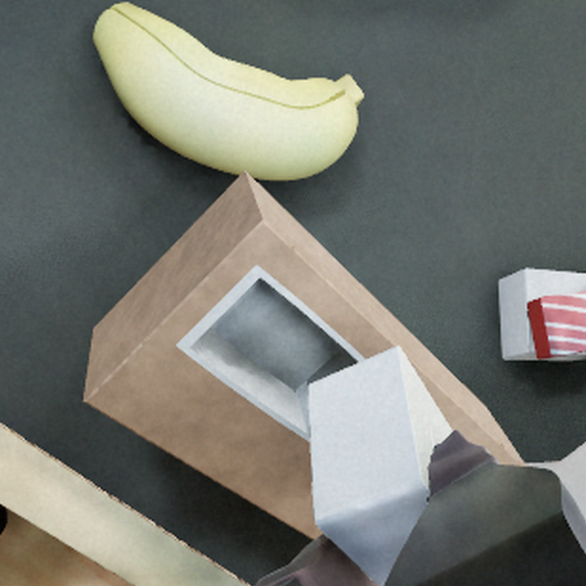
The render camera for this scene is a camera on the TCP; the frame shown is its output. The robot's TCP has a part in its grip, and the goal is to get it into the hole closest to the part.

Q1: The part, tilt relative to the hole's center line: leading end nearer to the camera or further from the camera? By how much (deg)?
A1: Nearer, 8°
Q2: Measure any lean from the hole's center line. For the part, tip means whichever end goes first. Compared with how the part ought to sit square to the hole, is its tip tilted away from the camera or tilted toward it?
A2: Toward it
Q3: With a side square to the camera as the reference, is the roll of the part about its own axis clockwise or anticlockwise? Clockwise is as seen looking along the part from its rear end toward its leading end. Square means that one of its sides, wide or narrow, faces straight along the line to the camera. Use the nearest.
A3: Anticlockwise
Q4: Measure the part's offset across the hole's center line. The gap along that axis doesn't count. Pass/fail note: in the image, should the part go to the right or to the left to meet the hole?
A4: To the left
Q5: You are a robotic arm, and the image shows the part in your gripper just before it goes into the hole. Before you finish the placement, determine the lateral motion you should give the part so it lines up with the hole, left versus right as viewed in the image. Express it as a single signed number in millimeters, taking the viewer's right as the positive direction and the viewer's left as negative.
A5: -18.5 mm
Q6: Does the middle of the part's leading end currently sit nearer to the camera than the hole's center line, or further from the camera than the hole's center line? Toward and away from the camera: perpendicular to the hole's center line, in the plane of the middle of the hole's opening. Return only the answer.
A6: Further
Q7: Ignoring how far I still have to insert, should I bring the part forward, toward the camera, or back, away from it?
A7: I should bring it forward.
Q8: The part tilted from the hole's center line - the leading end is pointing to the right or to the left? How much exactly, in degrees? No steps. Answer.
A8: Right, 11°
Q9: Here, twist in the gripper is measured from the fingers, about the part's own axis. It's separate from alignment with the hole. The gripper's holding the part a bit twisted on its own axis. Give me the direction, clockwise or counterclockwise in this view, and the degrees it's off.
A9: Clockwise, 8°
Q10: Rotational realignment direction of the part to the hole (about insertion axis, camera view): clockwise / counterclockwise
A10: counterclockwise
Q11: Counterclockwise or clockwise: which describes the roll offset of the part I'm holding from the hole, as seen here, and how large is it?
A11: Clockwise, 13°.
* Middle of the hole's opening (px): (286,362)
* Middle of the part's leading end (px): (389,415)
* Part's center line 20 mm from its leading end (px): (400,483)
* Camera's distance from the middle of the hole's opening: 17.8 cm
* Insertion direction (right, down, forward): [-0.28, -0.57, 0.77]
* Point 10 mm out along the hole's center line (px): (292,382)
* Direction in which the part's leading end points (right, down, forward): [-0.12, -0.73, 0.68]
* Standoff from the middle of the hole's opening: 28.3 mm
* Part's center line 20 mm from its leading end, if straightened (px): (415,468)
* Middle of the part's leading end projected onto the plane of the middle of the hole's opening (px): (360,354)
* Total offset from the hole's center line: 19.4 mm
